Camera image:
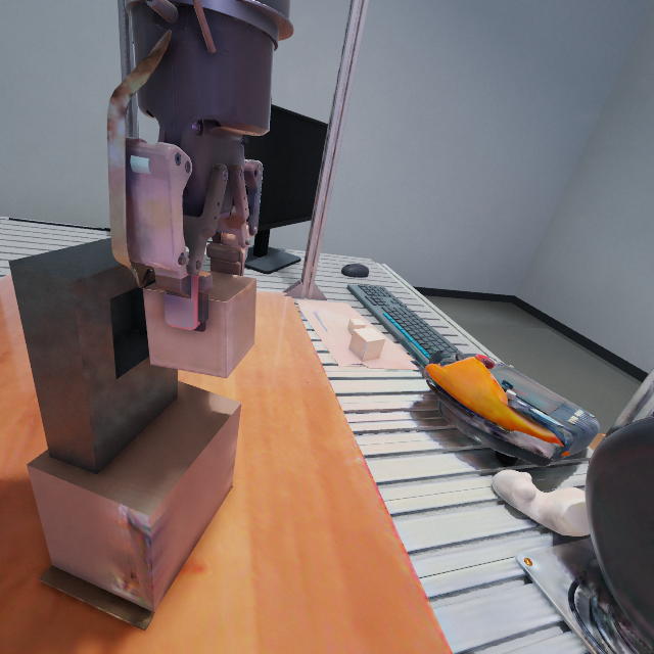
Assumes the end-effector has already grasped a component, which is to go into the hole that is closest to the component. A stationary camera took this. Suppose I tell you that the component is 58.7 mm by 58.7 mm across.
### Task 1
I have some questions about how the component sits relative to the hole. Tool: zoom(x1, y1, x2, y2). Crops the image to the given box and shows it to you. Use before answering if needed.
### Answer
zoom(80, 230, 270, 420)
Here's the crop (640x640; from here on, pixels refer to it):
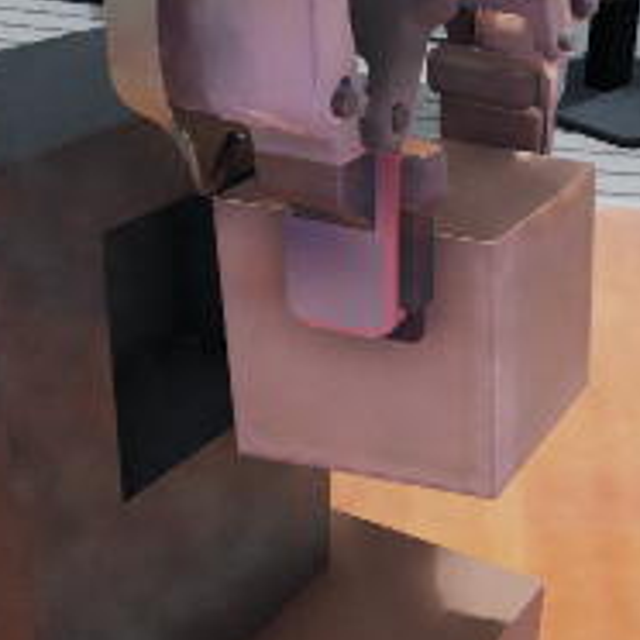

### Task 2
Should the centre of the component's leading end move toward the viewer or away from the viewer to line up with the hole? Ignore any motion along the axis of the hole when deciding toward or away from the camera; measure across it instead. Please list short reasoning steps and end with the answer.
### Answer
Leading end at (303, 281), hole at (220, 314)
Gap along the axis ≈ 6.6 mm
Pushed straight in, it lands at (277, 273)
Its miss has a component of 40.0 px away from the viewer
Scale that way ≈ 2.65 px/mm
Offset = 40.0 / 2.65 = 15.1 mm
Answer: toward

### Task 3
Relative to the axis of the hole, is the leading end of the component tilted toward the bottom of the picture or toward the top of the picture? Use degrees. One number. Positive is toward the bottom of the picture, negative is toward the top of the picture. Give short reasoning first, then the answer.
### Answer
Leading end at (303, 281)
50 mm back along its center line: (512, 316)
If it were straight, that would be at (504, 341)
The difference has a component of 26.3 px toward the top of the picture
At about 4.47 px/mm, that's 26.3 / 4.47 = 5.9 mm
Its rear end leans asin(5.9 / 50) = 7° that way, so its leading end points toward the bottom of the picture
Answer: 7

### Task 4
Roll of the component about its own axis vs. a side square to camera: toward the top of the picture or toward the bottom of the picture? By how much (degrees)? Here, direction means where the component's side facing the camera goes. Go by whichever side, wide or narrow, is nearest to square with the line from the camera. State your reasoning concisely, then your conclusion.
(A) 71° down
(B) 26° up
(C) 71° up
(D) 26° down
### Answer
Across its leading end, its midline runs from (294, 157) to (311, 395)
Square to the camera, that would run from (326, 155) to (279, 408)
So it's rolled about 26° toward the bottom of the picture
Answer: D
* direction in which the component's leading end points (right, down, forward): [-0.98, -0.16, 0.10]
